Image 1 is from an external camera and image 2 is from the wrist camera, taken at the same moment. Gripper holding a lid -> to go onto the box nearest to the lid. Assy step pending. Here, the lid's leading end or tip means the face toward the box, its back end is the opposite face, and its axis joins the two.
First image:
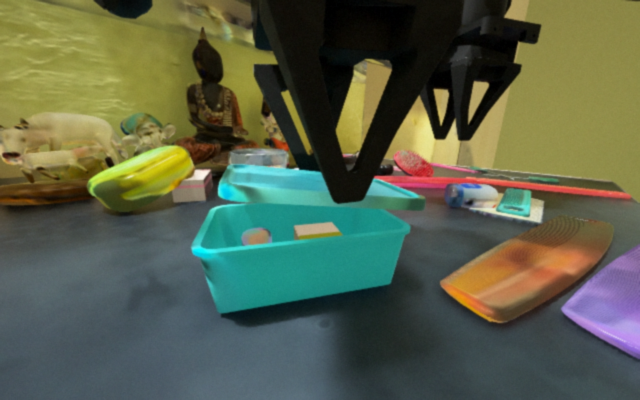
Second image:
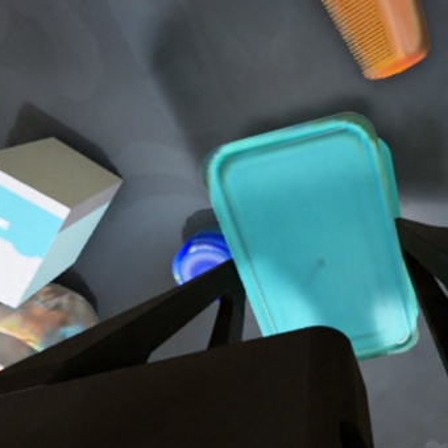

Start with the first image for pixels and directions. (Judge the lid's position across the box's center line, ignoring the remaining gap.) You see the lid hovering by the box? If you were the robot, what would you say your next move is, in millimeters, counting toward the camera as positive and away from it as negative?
+8 mm
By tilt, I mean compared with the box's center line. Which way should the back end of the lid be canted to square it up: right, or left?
It should be canted left.
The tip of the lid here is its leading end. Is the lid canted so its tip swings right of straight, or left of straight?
Left
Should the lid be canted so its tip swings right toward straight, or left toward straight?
Right
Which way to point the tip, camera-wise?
Away from the camera.
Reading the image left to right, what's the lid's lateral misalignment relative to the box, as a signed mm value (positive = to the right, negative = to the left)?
+10 mm
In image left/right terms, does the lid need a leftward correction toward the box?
Yes
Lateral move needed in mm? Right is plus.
-10 mm
